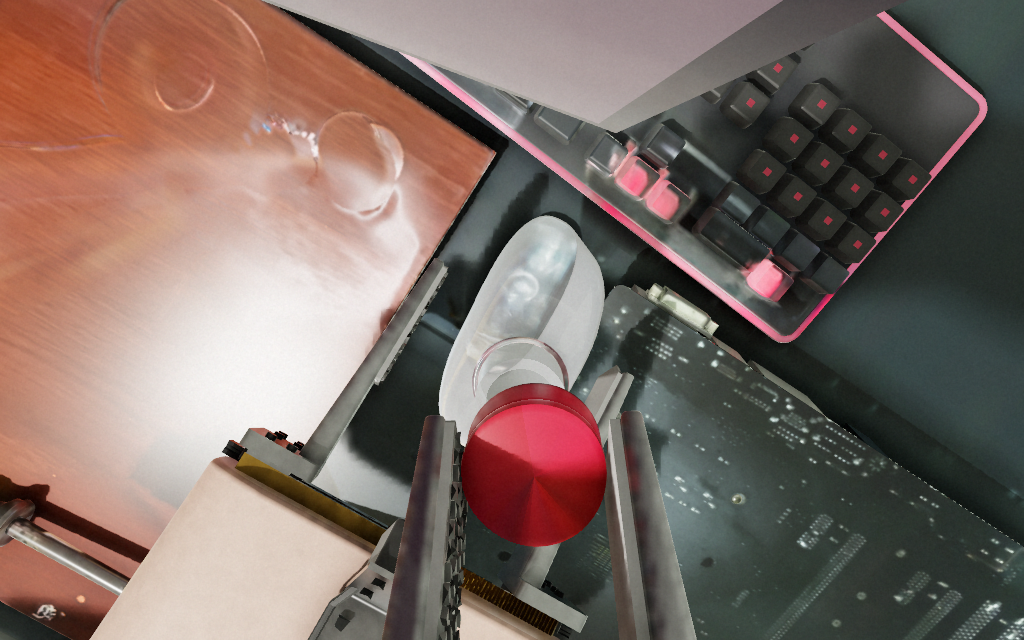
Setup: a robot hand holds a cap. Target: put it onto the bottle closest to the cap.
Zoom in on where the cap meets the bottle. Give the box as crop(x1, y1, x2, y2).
crop(390, 320, 670, 600)
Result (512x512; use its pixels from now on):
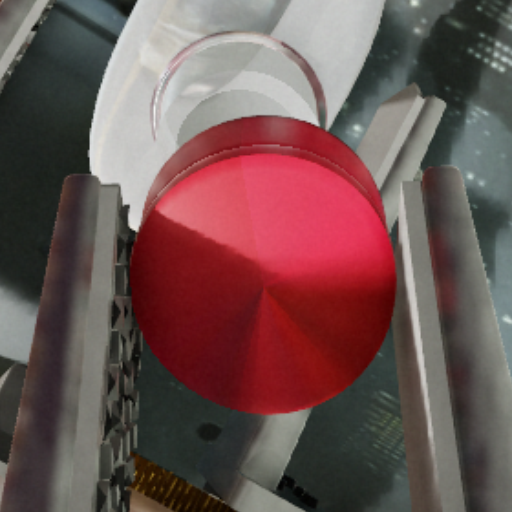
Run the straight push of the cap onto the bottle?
Not yet. Swing the cap's back end 5° to the far side, pivoting on its leading end. Move the cap 3.1 mm left. Then push it straight on.
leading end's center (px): [264, 236]
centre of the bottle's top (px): [239, 151]
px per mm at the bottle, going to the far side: 6.4
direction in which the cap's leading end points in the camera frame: [0.04, -0.13, 0.99]
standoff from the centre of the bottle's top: 34.8 mm
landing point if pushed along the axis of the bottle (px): [259, 146]
